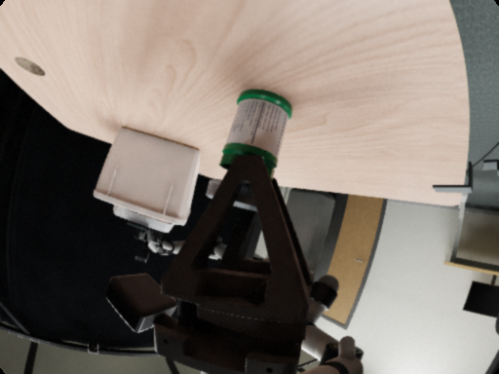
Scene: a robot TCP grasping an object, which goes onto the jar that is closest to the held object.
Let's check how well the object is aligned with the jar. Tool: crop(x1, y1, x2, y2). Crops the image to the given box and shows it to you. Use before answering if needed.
crop(180, 130, 310, 260)
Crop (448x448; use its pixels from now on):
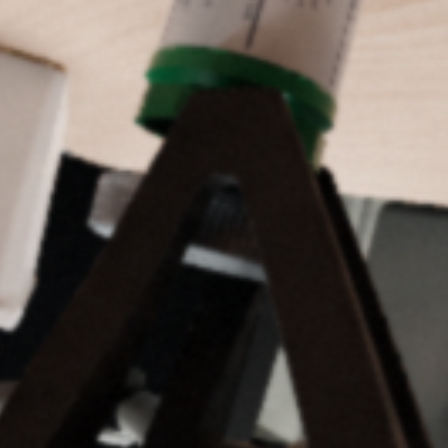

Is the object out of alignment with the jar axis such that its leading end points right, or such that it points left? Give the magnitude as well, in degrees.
Left, 0.6°

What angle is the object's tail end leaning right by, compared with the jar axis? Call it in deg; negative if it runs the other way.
0.6

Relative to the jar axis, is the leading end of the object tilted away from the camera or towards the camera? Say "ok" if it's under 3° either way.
Away

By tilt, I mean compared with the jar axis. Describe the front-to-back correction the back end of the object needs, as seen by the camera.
Leaning away from the camera

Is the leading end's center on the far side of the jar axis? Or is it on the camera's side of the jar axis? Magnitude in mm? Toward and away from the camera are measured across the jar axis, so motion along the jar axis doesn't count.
Hard to tell from this view: somewhere between 6.0 mm to the camera's side and 12.0 mm to the far side. A closer look or another angle would help.
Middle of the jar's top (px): x=225, y=147
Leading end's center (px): x=211, y=208
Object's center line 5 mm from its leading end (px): x=204, y=235
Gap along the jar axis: 11.9 mm
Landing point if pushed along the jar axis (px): x=229, y=145
